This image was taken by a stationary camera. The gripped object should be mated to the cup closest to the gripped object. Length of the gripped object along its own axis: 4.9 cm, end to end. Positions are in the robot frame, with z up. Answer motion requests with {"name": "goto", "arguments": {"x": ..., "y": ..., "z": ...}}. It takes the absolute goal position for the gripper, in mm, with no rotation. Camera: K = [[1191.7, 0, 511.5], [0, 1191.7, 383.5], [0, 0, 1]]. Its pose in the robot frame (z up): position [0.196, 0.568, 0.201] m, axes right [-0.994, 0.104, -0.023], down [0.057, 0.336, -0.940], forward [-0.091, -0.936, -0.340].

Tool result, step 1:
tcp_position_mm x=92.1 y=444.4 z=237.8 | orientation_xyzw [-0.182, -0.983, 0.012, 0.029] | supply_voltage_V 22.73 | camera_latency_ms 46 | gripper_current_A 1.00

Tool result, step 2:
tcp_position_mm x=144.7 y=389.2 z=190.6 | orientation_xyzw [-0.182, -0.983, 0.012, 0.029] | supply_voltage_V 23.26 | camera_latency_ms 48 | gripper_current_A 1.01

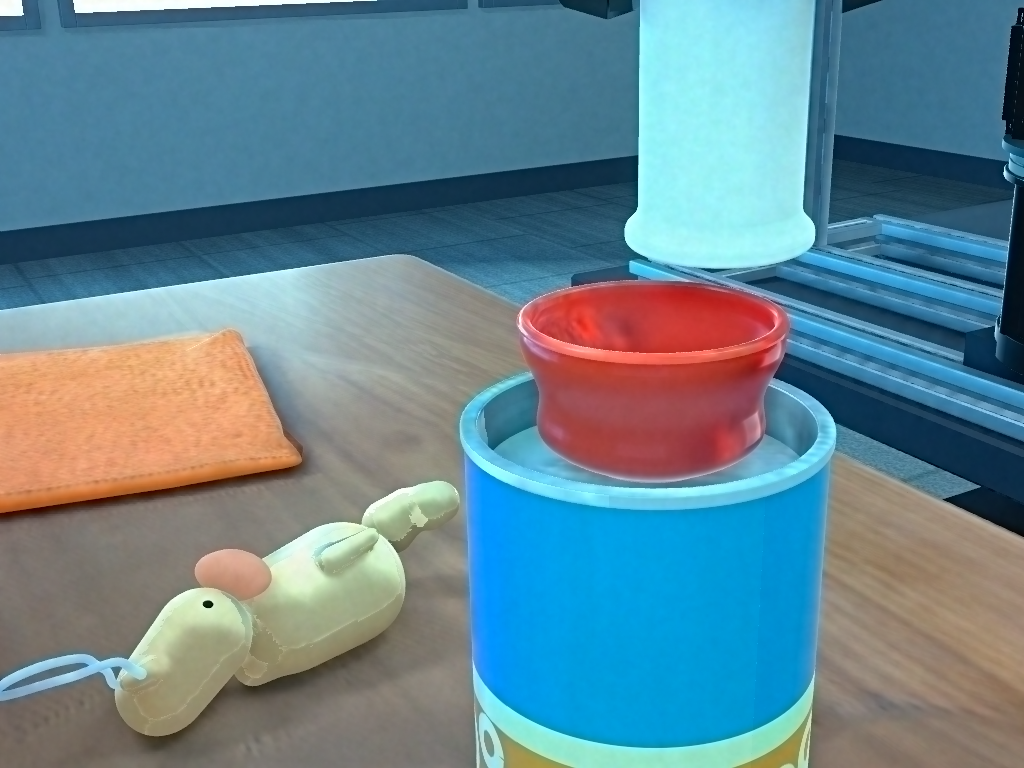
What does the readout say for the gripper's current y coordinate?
389.2 mm
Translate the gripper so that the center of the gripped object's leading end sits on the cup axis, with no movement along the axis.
{"name": "goto", "arguments": {"x": 151.1, "y": 370.9, "z": 190.6}}
